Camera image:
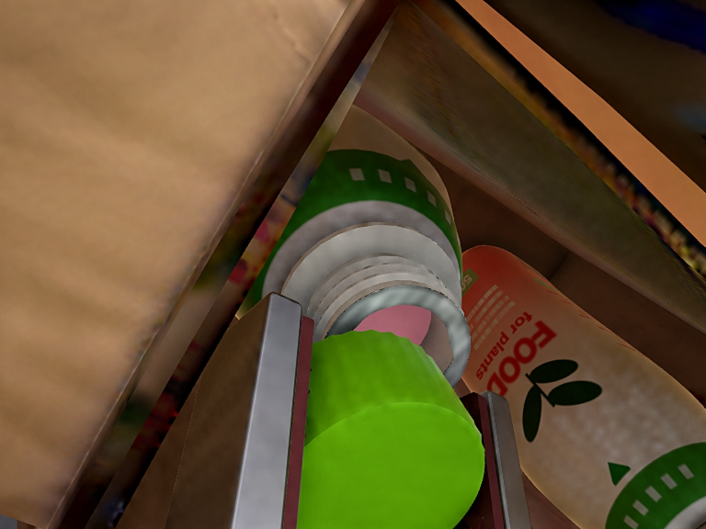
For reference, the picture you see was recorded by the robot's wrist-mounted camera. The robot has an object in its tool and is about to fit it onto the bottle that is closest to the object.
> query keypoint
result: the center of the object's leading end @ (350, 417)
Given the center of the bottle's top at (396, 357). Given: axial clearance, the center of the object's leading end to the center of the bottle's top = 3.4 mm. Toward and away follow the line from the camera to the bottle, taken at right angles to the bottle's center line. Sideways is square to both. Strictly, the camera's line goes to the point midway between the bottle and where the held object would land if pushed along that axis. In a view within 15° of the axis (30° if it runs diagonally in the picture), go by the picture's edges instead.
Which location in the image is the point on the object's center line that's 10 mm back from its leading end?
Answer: (369, 461)
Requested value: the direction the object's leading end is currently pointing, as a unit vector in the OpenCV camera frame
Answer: [-0.28, -0.41, 0.87]
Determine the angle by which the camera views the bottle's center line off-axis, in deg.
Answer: 36
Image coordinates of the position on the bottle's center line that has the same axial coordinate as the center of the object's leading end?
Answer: (403, 369)
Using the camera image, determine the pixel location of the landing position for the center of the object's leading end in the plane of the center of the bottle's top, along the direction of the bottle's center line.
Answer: (345, 403)
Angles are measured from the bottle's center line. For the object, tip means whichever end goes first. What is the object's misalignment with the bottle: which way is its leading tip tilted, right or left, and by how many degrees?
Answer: Left, 2 degrees
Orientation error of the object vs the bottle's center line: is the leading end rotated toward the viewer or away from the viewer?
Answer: toward
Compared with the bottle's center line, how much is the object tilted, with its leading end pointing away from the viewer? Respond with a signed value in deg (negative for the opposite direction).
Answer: -3
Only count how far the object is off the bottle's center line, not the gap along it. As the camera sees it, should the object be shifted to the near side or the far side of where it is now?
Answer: the near side
